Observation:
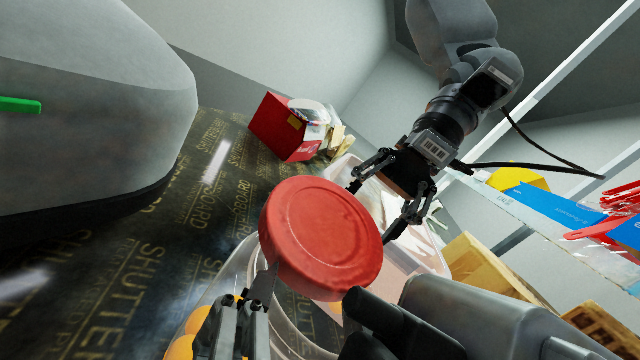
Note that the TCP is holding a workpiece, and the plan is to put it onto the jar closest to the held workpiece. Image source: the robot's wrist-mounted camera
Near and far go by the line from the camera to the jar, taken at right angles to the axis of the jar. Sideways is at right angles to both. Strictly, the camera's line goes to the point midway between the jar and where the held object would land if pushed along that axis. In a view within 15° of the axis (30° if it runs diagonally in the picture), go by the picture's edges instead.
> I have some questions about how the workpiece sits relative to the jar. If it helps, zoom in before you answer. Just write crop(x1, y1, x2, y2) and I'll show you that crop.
crop(130, 40, 450, 360)
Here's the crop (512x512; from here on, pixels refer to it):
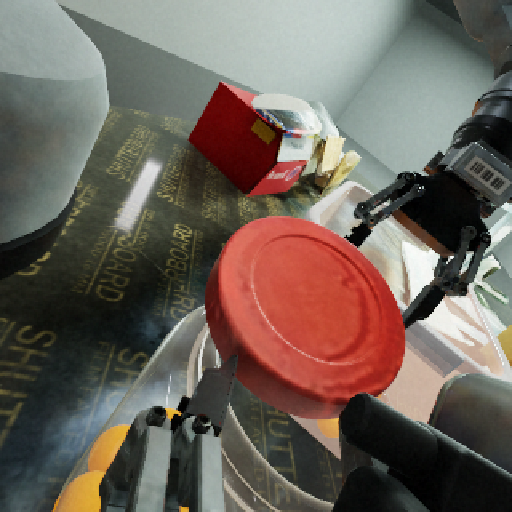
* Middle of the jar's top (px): (314, 377)
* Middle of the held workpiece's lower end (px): (303, 310)
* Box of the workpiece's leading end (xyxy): [205, 235, 386, 419]
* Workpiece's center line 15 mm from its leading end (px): (314, 297)
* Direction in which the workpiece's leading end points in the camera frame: [-0.46, 0.67, 0.58]
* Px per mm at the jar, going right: 1.7
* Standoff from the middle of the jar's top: 21 mm
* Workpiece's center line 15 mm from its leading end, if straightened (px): (317, 294)
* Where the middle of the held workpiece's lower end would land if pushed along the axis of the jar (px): (285, 330)
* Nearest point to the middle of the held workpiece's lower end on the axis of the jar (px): (335, 356)

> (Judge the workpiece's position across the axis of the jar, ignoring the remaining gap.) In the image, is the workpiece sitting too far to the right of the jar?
No

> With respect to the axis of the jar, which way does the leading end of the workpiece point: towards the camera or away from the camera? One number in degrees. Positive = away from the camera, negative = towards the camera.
16

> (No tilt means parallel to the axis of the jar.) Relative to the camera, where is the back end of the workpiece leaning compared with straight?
Toward the camera

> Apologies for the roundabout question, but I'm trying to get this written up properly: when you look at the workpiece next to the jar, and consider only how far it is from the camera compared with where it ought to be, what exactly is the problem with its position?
It's too far from the camera

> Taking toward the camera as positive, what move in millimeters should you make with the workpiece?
11 mm
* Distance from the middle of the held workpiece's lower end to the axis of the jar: 35 mm
